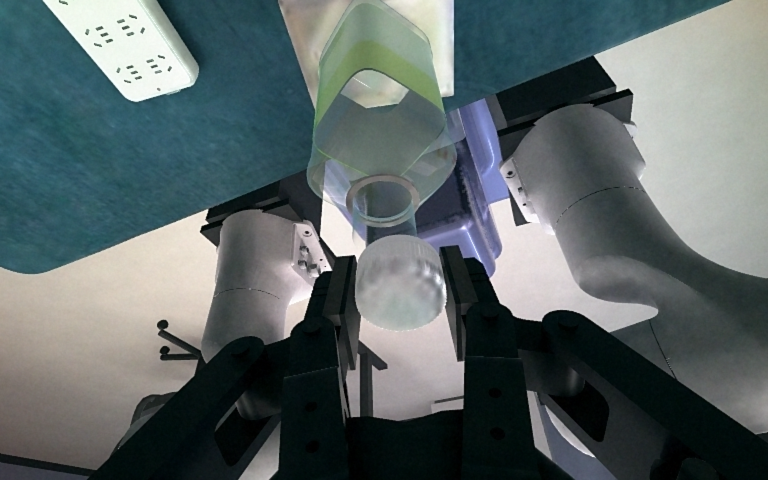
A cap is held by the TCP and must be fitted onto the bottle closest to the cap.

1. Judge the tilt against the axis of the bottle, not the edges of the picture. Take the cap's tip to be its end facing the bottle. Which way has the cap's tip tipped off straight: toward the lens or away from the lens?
Away from the lens, by 15.6°.

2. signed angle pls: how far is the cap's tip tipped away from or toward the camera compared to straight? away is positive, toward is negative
+15.6°

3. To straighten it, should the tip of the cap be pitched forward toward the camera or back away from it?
The tip should be pitched forward toward the camera.

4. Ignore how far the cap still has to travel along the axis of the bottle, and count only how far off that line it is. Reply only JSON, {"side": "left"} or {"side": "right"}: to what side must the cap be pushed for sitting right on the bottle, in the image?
{"side": "left"}
